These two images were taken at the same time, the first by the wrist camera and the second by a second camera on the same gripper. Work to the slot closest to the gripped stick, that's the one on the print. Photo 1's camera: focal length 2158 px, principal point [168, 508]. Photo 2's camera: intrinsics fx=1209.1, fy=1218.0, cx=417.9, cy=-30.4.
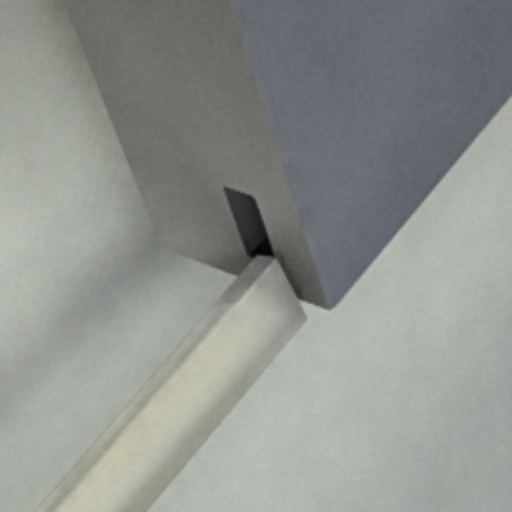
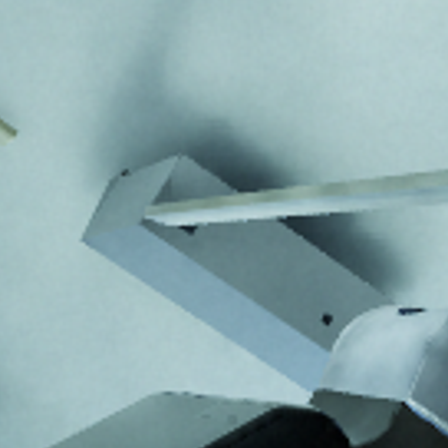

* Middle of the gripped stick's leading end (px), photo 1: [282, 287]
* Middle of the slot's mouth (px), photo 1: [251, 227]
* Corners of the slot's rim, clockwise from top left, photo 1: [222, 185], [254, 196], [278, 267], [247, 256]
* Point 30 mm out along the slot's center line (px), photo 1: [7, 505]
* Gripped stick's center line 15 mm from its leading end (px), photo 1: [168, 416]
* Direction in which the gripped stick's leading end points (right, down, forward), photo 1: [0.59, -0.69, 0.42]
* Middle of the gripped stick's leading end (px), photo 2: [158, 216]
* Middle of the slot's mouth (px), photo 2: [181, 219]
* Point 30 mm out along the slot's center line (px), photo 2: [235, 205]
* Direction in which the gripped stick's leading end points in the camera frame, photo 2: [-0.54, 0.20, 0.82]
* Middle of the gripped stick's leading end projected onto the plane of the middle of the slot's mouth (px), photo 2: [156, 216]
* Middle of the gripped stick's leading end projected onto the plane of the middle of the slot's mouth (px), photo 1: [289, 278]

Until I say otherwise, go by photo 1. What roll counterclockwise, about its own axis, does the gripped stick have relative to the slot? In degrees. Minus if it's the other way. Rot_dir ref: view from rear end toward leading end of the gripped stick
14

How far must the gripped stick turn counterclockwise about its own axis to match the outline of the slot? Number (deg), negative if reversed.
-14

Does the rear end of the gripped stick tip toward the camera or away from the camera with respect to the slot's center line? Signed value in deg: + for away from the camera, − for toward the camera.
-4

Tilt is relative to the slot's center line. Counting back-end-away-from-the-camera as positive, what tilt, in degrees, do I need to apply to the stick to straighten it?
4 degrees

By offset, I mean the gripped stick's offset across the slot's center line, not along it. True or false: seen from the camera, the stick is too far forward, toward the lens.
False

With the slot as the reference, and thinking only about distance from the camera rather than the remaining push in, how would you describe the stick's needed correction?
Closer to the camera

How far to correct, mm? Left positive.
4.9 mm

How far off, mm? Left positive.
-4.9 mm

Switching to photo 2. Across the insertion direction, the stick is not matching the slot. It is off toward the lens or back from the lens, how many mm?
Toward the lens, 5.0 mm.
